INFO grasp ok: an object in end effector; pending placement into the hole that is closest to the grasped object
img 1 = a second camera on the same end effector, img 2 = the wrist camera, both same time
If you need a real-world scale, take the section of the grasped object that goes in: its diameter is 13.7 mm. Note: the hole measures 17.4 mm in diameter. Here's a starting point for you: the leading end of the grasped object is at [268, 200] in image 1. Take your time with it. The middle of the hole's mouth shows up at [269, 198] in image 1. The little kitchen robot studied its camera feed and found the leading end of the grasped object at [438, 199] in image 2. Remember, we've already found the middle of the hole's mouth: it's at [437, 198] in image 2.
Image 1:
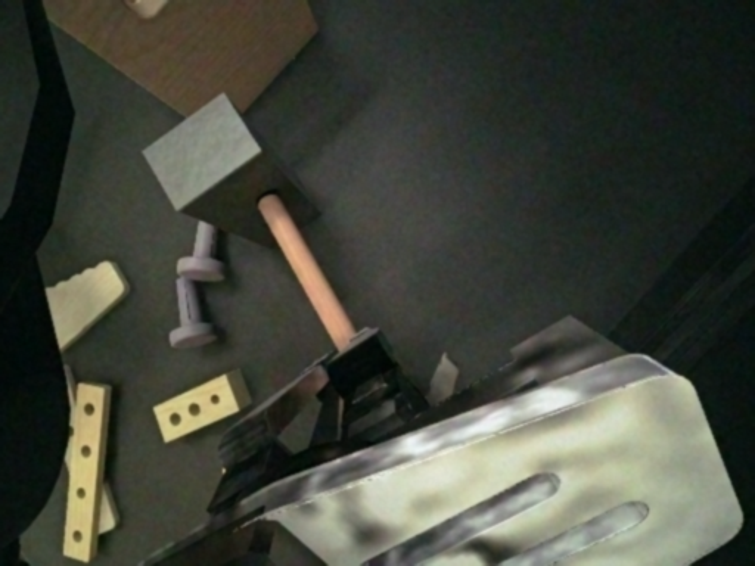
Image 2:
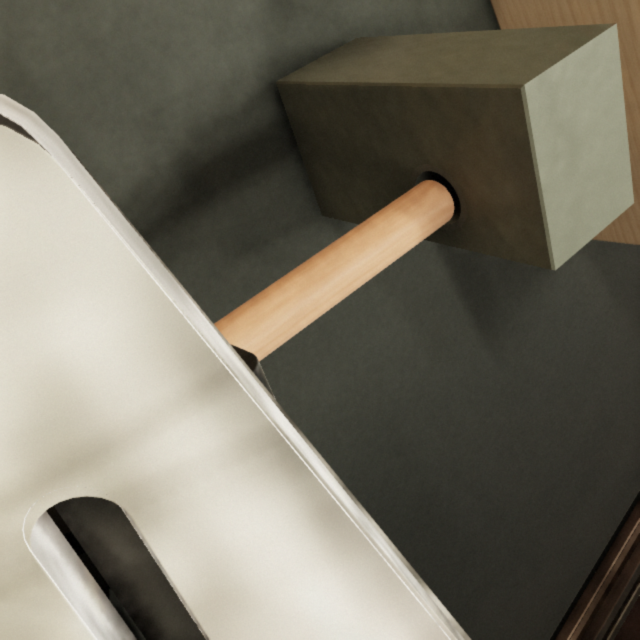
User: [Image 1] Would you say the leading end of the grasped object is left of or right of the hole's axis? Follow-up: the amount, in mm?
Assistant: Left, 1.5 mm

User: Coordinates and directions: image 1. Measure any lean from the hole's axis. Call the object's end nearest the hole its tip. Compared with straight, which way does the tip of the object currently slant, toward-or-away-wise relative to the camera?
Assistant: Away from the camera

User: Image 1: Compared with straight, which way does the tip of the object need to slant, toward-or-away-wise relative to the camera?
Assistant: Toward the camera

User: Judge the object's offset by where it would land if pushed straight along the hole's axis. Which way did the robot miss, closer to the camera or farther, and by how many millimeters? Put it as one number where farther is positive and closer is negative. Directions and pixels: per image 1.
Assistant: -2.1 mm

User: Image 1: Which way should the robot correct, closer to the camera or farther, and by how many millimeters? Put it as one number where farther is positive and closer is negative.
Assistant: +2.1 mm

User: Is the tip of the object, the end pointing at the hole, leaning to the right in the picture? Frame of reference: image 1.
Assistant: Yes

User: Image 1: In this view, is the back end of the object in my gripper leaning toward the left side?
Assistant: Yes

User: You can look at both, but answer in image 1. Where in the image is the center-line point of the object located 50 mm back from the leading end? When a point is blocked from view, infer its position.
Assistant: [308, 270]

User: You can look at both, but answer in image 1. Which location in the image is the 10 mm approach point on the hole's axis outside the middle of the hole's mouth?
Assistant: [278, 211]

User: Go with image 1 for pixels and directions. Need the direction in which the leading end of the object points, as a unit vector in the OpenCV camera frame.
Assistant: [-0.51, -0.84, 0.18]

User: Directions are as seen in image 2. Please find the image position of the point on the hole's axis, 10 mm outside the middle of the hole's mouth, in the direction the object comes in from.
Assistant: [414, 214]

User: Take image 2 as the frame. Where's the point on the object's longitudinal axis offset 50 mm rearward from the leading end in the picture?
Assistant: [314, 287]

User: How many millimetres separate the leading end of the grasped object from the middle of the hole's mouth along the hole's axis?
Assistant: 2.0 mm

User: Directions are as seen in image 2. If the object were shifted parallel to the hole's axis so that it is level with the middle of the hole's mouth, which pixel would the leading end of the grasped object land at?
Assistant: [442, 196]

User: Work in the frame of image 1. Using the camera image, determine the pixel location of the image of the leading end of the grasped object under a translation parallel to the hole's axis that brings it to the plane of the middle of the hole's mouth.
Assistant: [266, 198]
